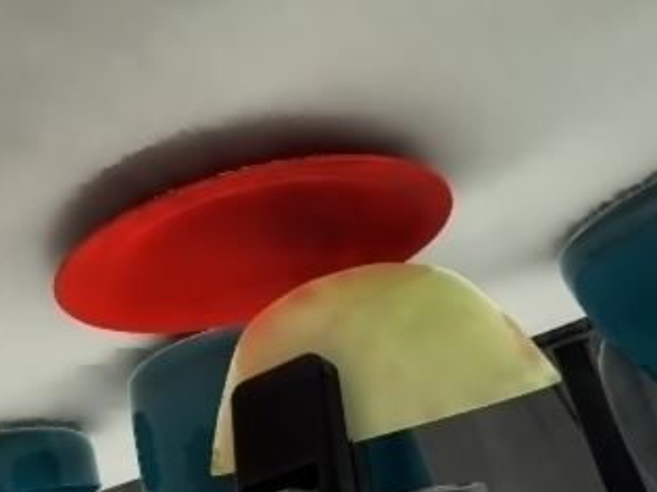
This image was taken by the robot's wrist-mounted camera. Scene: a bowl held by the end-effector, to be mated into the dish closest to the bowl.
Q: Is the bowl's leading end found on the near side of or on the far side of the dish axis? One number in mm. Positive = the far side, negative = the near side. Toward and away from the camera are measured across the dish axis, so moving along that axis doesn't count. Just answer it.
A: -1.4
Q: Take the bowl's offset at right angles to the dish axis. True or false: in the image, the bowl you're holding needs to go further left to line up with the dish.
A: True
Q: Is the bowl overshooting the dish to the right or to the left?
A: right
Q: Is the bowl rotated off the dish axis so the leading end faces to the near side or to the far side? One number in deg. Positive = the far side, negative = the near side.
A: -6
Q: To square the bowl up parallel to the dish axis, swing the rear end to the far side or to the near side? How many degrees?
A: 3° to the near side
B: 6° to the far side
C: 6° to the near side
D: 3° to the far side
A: C
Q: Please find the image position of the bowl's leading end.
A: [341, 282]
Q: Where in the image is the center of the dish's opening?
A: [256, 263]
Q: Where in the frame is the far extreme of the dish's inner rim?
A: [276, 307]
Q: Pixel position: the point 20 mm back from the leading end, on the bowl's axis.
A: [364, 362]
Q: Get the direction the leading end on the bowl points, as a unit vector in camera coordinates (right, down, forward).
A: [-0.26, -0.94, 0.22]
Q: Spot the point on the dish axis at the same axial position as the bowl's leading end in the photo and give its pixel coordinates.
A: [267, 305]
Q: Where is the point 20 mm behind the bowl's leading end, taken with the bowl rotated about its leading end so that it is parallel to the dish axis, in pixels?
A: [365, 360]
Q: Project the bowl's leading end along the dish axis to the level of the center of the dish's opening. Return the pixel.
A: [328, 240]
